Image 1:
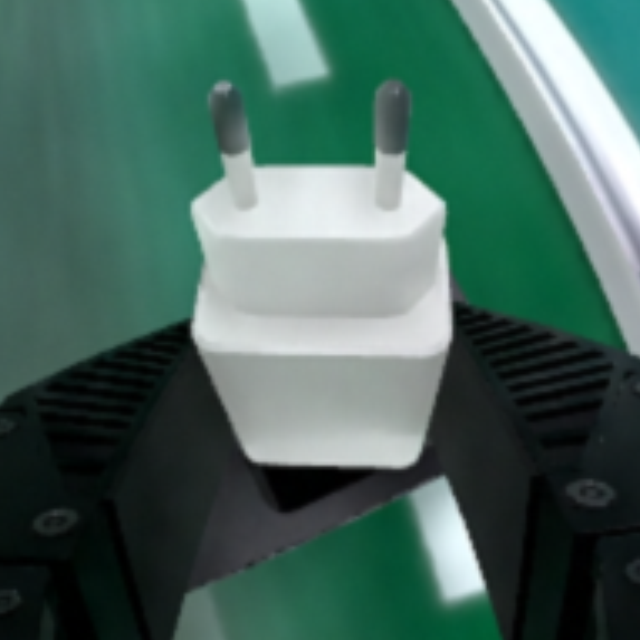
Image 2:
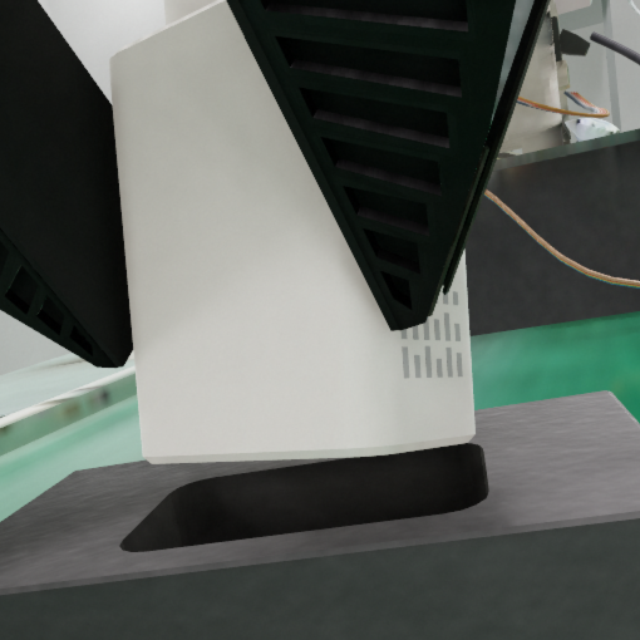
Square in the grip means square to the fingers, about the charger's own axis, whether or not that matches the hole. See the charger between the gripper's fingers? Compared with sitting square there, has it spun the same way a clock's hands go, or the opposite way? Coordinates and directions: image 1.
It has spun the same way as a clock's hands, by 5°.
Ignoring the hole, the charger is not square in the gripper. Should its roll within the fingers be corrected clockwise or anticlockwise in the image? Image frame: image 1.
Anticlockwise
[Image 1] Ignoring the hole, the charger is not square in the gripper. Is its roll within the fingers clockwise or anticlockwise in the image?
Clockwise
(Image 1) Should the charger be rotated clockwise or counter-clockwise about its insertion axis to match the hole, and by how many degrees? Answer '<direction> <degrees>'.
counter-clockwise 28
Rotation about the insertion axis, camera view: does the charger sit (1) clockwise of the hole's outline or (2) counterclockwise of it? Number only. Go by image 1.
1
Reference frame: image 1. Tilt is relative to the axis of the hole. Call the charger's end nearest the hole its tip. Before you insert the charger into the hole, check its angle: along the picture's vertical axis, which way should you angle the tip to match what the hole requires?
Up
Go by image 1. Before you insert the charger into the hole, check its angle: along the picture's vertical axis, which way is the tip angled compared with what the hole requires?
Down
